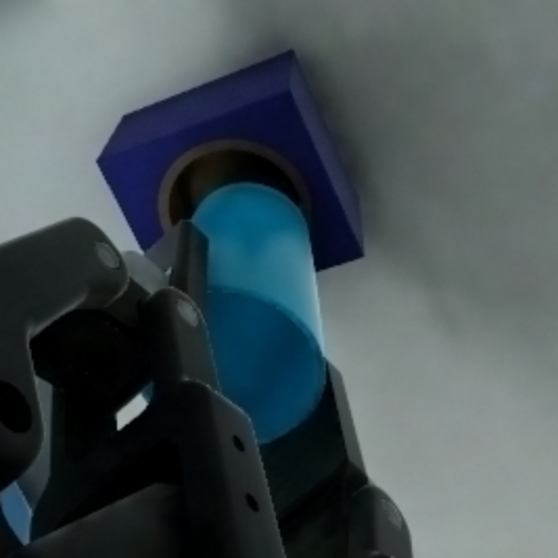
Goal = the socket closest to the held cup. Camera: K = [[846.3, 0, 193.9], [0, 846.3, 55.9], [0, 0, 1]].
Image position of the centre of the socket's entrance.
(233, 210)
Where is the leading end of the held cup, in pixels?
(249, 233)
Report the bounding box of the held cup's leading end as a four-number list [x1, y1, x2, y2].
[191, 180, 308, 283]
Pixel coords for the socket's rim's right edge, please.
(299, 223)
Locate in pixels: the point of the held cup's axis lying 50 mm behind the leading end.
(227, 359)
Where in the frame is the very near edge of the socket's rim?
(244, 150)
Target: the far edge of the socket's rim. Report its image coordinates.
(224, 267)
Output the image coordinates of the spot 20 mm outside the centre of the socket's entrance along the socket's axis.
(225, 249)
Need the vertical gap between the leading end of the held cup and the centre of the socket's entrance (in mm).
1 mm
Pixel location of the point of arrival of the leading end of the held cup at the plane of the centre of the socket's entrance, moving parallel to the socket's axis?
(249, 231)
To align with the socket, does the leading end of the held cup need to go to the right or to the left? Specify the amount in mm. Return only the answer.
left, 5 mm
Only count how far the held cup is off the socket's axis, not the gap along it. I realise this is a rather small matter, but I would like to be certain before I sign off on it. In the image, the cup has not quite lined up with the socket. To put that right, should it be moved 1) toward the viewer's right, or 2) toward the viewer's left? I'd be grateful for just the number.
2
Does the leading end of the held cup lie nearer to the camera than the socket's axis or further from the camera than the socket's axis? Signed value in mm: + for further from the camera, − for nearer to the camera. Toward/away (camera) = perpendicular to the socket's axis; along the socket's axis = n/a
5
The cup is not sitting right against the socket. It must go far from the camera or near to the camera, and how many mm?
Near to the camera, by 5 mm.
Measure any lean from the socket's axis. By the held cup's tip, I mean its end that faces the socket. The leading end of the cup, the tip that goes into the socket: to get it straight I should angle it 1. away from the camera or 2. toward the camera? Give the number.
1
